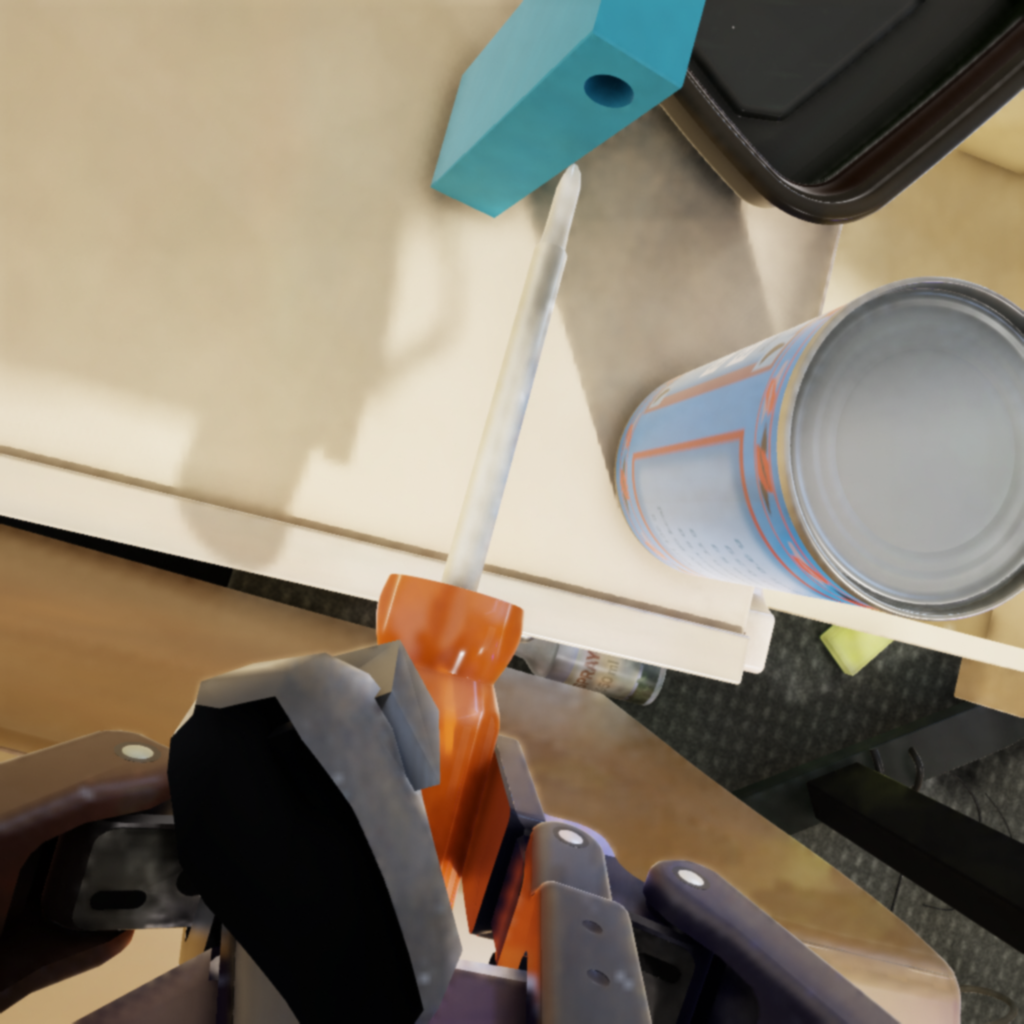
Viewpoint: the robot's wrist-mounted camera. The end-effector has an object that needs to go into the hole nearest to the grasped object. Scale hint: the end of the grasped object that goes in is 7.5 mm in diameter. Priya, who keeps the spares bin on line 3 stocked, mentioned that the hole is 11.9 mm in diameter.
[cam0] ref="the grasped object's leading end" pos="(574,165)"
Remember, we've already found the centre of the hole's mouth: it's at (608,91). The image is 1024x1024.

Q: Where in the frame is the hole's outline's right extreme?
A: (633,98)
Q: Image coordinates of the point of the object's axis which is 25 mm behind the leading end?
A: (547,263)
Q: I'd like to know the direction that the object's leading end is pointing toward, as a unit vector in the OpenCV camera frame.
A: [0.25, -0.95, 0.20]
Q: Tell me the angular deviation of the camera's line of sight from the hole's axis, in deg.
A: 58
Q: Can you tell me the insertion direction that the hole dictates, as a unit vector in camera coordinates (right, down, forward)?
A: [0.26, -0.96, 0.06]
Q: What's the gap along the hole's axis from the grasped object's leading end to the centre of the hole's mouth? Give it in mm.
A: 21 mm
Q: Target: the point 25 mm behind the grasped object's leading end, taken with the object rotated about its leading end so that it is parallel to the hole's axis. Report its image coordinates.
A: (545,270)
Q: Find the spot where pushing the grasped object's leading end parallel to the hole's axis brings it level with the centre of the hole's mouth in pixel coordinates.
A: (598,79)
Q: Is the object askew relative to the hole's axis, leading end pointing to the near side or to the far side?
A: Far side
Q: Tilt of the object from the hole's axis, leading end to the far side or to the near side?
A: Far side
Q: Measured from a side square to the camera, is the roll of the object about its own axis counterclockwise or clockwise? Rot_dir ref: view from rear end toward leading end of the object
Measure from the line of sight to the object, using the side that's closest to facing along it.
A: Clockwise
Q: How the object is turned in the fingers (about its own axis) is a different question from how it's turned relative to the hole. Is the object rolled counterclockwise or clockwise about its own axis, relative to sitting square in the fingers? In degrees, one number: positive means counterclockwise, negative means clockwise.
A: -3
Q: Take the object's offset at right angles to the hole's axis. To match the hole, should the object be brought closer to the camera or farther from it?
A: Farther
